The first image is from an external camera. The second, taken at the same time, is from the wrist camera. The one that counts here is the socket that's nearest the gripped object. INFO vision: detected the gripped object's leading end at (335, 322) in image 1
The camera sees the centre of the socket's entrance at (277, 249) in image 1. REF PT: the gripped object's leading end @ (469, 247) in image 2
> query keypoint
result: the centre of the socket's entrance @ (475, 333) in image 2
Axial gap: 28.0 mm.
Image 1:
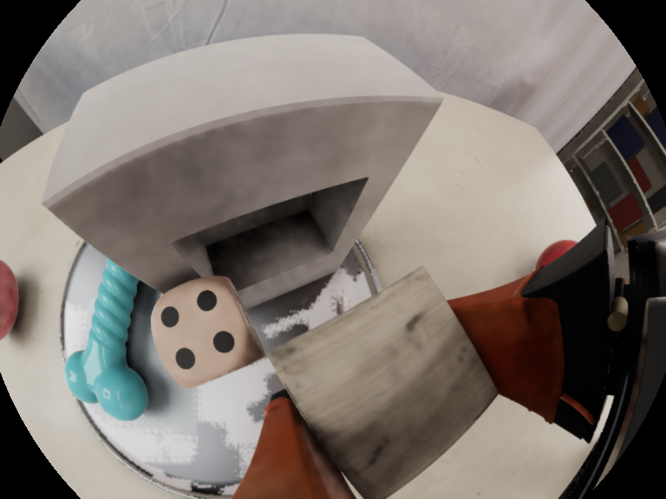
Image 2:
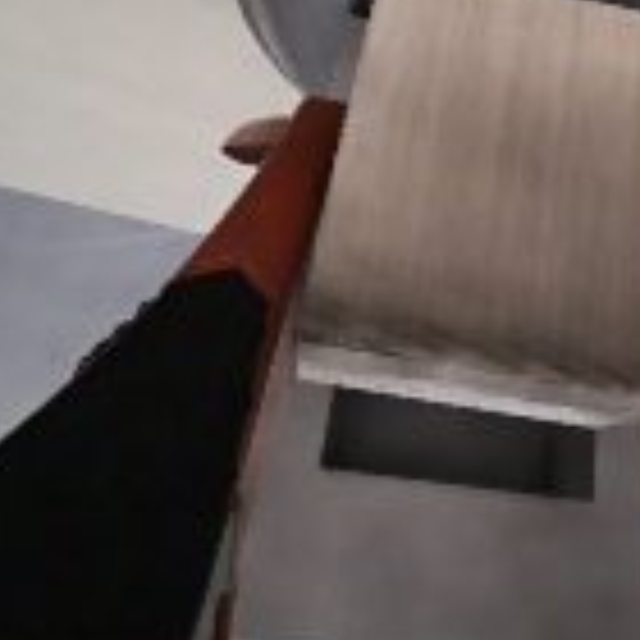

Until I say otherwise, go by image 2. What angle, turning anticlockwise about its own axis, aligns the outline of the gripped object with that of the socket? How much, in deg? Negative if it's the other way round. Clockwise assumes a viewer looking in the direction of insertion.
1
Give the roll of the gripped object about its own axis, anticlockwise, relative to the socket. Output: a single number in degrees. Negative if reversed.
-1
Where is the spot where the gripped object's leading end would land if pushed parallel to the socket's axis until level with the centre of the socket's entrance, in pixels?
(438, 284)
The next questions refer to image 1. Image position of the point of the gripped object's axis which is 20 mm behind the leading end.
(366, 372)
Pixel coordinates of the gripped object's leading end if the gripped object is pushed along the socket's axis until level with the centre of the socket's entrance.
(299, 250)
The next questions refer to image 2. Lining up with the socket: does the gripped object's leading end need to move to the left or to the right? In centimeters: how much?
0.77 cm right
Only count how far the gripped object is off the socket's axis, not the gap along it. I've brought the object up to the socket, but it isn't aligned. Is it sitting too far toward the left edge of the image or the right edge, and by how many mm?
The left edge, 7.7 mm
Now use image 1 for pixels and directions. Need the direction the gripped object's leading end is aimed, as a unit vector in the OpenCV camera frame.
[-0.50, -0.81, 0.31]
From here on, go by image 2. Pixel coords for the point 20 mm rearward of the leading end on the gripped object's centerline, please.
(493, 217)
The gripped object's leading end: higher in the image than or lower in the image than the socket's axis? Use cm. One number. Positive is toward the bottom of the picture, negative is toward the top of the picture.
-0.89
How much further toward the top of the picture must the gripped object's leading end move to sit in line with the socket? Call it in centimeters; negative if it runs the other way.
-0.89
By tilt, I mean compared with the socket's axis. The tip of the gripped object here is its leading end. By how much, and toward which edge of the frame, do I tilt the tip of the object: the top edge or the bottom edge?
2° toward the bottom edge
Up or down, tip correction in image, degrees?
Down 2°
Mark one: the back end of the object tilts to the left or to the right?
left
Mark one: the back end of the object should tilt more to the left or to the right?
right
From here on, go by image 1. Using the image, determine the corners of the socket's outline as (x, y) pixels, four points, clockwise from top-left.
(169, 243), (369, 176), (331, 252), (221, 297)
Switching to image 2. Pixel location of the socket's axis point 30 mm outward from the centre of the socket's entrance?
(517, 301)
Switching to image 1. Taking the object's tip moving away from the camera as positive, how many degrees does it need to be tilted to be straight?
-2°
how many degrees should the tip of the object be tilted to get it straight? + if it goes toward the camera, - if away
+2°
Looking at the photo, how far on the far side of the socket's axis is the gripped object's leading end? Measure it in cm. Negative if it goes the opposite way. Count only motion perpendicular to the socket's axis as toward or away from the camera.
0.96
